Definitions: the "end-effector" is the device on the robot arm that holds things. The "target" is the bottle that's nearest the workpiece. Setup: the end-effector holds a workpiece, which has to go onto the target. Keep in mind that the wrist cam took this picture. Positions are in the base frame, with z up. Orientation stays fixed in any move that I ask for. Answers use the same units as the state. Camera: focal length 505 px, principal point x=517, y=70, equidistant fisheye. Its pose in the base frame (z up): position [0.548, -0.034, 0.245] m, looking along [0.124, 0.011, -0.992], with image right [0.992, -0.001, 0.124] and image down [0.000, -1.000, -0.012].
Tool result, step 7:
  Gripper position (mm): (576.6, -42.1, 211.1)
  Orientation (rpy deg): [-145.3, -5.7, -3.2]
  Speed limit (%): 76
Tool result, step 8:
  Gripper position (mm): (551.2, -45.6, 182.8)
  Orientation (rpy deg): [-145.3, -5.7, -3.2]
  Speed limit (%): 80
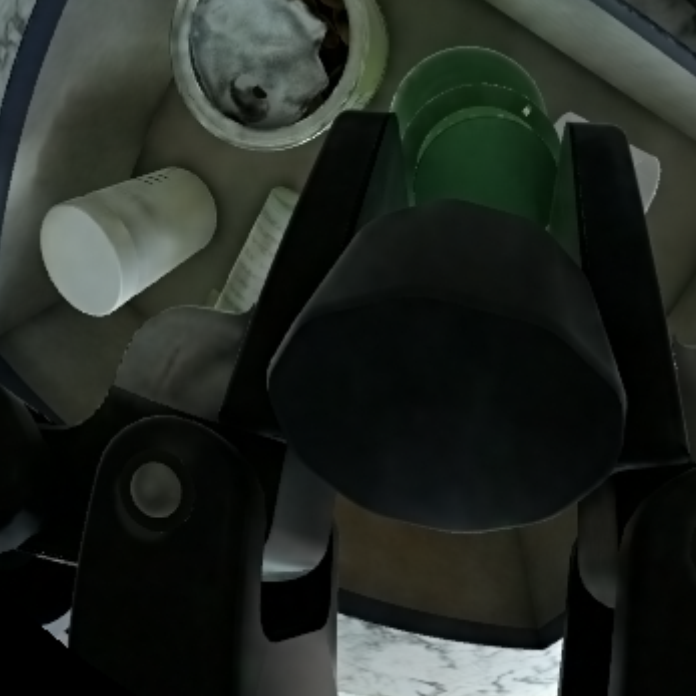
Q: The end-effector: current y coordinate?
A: -45.6

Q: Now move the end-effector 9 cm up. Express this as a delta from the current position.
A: (0.0, 0.0, 90.0)

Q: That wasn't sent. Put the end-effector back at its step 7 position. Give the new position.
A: (576.6, -42.1, 211.1)
